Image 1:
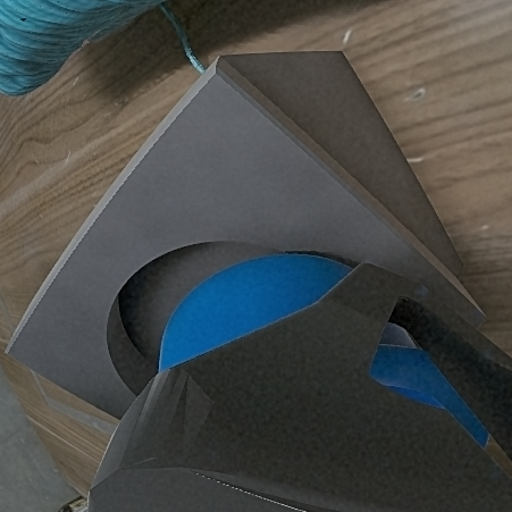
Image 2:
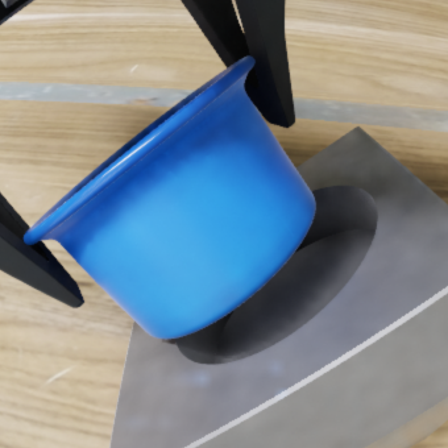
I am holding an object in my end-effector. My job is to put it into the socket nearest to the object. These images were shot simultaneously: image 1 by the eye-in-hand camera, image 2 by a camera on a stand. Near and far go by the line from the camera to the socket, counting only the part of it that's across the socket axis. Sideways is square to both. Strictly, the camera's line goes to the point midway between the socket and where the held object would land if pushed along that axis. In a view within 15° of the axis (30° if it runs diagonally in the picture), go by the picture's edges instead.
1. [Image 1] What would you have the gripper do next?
Tilt the object's rear end 3 deg left and 2 deg to the near side, pivoting on its leading end. Shift the object 14 mm left and 1 mm to the far side. Then slide it straight in.
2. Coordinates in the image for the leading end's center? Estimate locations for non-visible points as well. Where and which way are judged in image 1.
(278, 349)
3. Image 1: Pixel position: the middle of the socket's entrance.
(227, 350)
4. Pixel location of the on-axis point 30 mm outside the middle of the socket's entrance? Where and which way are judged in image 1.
(231, 431)
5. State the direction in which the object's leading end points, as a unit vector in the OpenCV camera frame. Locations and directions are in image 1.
[-0.24, -0.49, 0.84]
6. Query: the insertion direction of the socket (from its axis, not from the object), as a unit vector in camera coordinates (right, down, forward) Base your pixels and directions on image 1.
[-0.18, -0.46, 0.87]
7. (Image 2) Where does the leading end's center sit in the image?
(230, 263)
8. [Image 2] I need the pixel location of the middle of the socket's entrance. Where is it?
(269, 265)
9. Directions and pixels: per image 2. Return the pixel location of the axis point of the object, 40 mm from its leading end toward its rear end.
(145, 158)
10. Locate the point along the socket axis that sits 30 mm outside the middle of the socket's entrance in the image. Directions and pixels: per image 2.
(204, 185)
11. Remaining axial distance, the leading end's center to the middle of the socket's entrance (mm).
3 mm
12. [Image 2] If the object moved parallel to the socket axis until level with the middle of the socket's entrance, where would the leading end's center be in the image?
(236, 271)
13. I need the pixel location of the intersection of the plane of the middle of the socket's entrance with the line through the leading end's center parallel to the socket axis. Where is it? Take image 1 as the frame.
(277, 342)
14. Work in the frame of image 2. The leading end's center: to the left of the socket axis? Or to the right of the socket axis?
Left
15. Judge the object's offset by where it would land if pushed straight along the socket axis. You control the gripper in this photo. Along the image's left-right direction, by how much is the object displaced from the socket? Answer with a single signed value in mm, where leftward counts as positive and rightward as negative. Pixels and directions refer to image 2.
+8 mm
